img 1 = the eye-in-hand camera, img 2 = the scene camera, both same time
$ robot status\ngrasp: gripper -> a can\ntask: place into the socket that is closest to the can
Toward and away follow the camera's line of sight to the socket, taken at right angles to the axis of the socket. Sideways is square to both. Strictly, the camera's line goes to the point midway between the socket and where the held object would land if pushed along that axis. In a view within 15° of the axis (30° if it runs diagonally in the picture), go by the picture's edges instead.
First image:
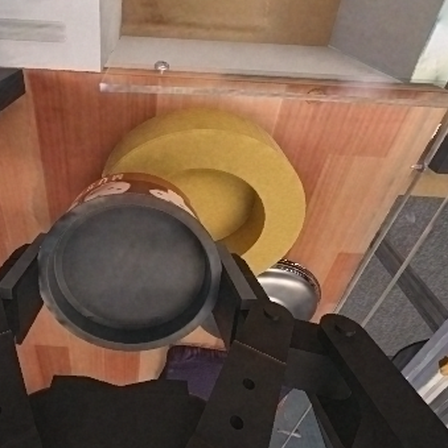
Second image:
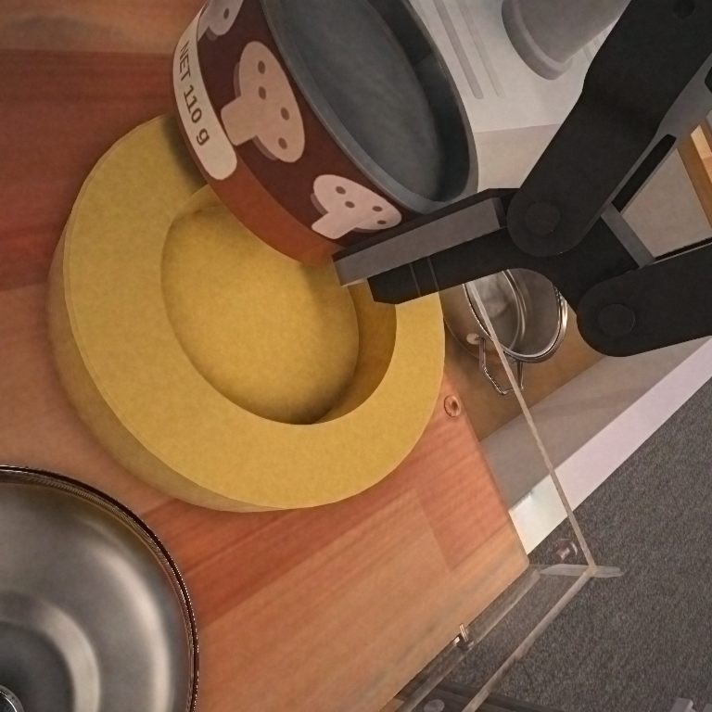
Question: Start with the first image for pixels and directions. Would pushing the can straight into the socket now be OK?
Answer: No. Swing the can's rear end 2 degrees left and 14 degrees farther from the camera, pivoting on its leading end. Shift the can 30.4 mm right and 7.1 mm farther from the camera. Then guide it straight in.
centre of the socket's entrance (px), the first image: [197, 224]
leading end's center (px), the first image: [132, 235]
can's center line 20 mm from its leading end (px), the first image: [130, 261]
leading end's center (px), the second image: [287, 146]
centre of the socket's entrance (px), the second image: [293, 293]
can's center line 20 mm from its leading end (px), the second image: [349, 96]
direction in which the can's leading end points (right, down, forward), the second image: [-0.73, 0.30, 0.61]
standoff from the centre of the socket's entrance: 15.2 mm
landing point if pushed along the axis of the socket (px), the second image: [258, 178]
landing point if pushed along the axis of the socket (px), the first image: [135, 213]
